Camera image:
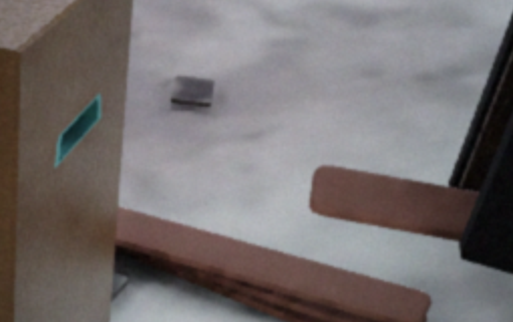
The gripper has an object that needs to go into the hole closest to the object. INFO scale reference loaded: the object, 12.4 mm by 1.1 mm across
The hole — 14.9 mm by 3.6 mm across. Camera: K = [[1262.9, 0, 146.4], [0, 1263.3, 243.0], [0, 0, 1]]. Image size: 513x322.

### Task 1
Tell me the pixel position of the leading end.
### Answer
(311, 185)
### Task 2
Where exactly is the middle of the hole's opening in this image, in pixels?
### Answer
(79, 127)
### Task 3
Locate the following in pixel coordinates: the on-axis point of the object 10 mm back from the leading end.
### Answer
(385, 199)
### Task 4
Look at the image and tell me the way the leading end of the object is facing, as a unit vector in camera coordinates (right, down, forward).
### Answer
[-0.98, -0.19, 0.08]
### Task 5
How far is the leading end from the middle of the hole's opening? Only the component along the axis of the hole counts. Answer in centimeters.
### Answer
3.17 cm
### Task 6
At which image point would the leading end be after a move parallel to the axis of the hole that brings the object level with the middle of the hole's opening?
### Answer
(92, 138)
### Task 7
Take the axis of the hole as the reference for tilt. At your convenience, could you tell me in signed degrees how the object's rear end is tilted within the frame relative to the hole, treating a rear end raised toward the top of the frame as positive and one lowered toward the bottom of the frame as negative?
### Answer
+2°
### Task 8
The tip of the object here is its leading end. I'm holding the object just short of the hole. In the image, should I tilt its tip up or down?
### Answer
Up
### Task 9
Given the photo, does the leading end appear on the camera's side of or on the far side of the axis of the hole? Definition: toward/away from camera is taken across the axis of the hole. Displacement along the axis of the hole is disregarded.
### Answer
far side
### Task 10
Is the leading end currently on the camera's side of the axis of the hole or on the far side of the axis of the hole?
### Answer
far side
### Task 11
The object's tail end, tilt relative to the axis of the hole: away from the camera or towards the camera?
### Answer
away
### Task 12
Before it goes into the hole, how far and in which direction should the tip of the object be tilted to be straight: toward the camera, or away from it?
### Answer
9° away from the camera
